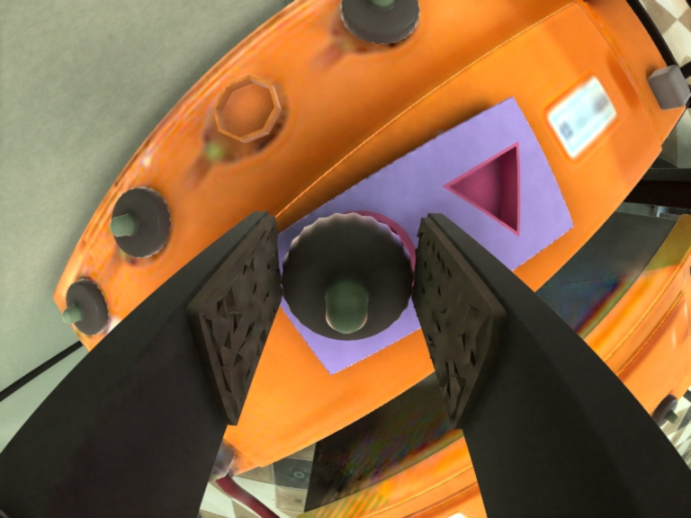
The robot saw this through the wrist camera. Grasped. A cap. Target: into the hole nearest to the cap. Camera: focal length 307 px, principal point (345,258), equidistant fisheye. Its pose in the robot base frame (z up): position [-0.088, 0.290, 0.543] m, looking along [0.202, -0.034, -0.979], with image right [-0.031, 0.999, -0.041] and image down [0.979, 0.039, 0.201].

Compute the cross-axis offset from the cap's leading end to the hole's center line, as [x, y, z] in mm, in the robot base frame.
[4.7, 3.8, 0.0]
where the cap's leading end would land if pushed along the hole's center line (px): (349,257)
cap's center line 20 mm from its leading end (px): (346,311)
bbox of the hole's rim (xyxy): [307, 217, 412, 319]

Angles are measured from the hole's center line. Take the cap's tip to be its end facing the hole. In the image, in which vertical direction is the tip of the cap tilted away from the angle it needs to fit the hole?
Up

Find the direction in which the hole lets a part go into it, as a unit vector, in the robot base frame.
[0.00, 0.00, -1.00]
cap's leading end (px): (347,273)

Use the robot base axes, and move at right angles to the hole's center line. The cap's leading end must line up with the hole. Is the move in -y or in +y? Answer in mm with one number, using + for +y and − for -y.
+4
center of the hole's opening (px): (359,270)
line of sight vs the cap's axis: 26°

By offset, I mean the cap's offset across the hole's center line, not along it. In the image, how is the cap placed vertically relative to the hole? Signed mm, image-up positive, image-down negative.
+5 mm

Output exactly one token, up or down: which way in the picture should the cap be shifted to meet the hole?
down

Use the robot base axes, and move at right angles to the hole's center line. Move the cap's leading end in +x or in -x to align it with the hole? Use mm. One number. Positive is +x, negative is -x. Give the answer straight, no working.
+5
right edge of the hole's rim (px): (412,271)
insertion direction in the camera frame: [0.04, -0.20, 0.98]

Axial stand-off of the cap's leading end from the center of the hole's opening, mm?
Unclear from nearly end-on: probably 19 to 31 mm. A look from the side would help.

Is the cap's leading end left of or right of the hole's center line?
left

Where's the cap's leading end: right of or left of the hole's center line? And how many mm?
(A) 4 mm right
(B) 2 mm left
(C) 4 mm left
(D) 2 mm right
C
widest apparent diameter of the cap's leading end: 125 px
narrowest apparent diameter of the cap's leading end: 113 px
